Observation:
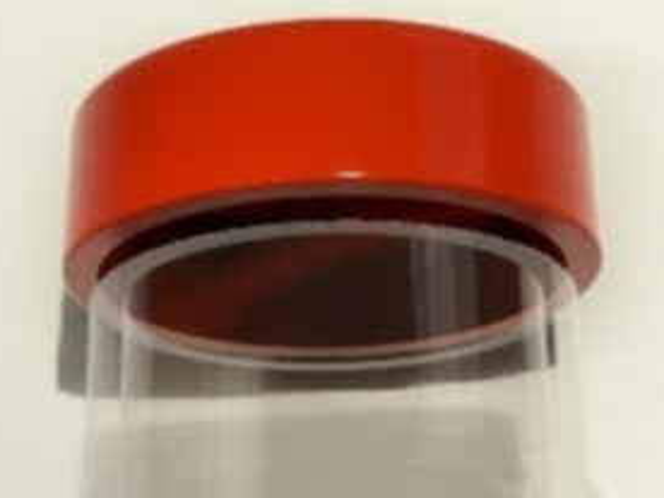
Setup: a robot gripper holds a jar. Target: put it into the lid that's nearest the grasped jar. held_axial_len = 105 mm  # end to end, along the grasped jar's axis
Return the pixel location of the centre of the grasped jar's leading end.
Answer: [333, 300]
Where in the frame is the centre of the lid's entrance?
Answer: [332, 276]
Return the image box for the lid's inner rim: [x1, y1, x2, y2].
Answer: [95, 194, 568, 343]
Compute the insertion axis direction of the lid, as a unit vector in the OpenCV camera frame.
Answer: [-0.02, -0.87, 0.50]
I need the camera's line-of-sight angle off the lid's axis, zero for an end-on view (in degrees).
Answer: 72
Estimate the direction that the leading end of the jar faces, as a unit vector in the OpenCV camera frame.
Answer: [-0.02, -0.87, 0.50]
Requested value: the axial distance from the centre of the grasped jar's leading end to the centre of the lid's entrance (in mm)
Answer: 3.9
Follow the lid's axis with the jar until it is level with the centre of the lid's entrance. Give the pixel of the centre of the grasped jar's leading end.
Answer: [332, 252]
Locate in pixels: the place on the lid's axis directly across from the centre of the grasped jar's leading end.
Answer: [333, 322]
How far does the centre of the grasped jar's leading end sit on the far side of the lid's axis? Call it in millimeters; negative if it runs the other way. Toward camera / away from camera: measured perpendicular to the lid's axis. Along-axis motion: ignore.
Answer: -5.9
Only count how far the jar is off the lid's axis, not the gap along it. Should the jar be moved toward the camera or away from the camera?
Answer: away from the camera
